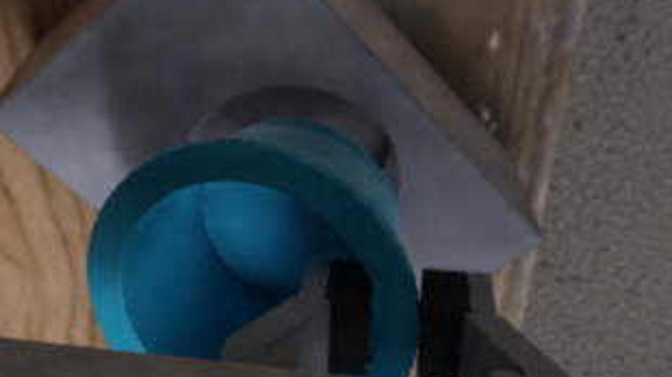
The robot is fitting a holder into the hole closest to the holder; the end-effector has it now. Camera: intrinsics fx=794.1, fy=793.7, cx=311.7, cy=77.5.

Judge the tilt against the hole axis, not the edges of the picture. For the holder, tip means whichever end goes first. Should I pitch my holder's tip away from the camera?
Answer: No.
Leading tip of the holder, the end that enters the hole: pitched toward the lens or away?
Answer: Away
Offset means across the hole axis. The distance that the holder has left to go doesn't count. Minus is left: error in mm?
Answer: 2 mm
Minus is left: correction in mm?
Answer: -2 mm
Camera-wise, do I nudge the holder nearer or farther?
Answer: farther
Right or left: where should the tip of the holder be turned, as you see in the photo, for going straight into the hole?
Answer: left
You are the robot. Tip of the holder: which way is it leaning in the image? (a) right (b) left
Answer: a
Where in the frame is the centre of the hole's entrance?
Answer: [289, 183]
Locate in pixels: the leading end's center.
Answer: [296, 215]
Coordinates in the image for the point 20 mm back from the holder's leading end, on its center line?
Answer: [274, 253]
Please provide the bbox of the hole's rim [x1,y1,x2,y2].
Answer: [177, 85, 400, 269]
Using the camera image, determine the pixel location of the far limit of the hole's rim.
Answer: [287, 269]
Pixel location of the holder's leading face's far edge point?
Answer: [290, 302]
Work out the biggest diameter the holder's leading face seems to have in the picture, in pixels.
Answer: 206 px
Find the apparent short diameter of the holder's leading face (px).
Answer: 177 px
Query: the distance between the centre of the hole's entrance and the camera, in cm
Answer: 23.4 cm
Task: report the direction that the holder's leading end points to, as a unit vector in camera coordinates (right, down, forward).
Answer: [0.25, -0.30, 0.92]
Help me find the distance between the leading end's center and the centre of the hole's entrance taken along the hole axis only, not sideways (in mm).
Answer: 22 mm
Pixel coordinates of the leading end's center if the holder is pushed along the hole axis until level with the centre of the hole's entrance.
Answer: [297, 168]
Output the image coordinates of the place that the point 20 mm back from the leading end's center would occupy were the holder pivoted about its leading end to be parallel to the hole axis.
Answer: [295, 266]
